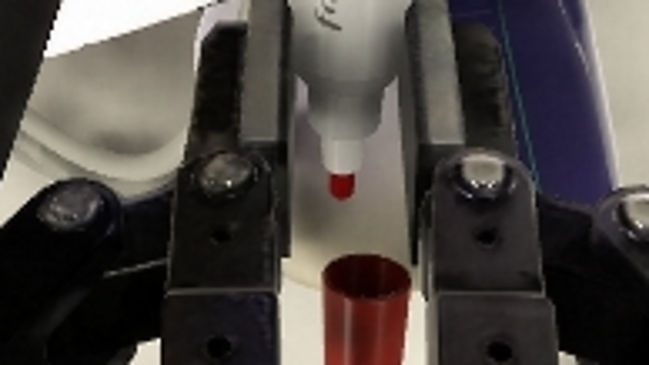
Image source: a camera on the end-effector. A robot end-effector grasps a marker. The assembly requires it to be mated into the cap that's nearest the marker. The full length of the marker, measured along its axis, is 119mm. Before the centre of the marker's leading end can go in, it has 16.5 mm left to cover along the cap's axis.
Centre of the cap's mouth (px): (366, 275)
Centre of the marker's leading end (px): (341, 196)
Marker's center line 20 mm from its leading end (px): (345, 88)
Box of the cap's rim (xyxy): [328, 256, 404, 296]
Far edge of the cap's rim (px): (367, 256)
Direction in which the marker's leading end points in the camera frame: [0.00, 0.90, 0.43]
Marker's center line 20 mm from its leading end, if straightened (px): (345, 81)
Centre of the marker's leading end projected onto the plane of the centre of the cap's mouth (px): (337, 286)

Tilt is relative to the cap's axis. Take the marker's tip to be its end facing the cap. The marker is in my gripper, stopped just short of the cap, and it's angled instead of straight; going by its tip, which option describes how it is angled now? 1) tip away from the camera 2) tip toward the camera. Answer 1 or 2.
1

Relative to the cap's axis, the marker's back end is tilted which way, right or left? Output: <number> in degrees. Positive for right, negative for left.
0

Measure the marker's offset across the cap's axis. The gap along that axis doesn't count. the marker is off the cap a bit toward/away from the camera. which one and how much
toward, 4 mm

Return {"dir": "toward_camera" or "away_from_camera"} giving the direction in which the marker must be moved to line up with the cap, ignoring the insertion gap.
{"dir": "away_from_camera"}
